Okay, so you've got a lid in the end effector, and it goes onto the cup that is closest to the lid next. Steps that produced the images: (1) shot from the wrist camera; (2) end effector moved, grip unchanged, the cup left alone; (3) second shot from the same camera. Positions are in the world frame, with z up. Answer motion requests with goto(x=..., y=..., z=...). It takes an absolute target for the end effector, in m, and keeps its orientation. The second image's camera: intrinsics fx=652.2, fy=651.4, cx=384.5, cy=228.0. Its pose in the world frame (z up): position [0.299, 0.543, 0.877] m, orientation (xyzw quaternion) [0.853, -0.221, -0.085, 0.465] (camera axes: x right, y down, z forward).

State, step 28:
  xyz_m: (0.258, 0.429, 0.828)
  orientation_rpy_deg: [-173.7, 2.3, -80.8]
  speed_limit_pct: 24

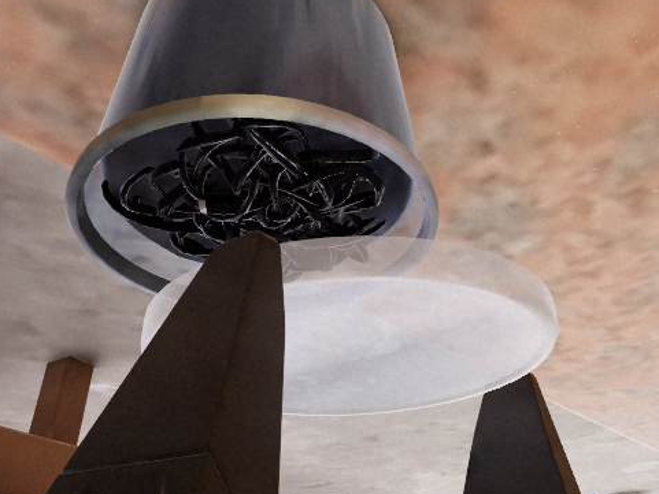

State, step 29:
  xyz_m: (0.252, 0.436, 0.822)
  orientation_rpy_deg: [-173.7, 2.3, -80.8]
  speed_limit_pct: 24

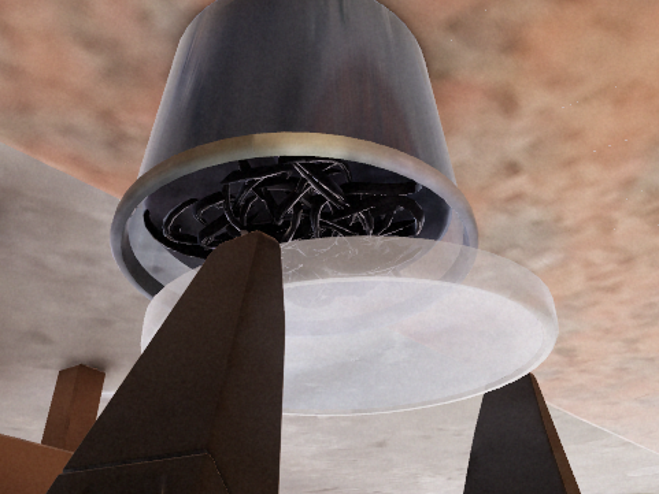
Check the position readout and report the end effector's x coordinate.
0.252 m
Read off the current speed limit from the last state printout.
24%
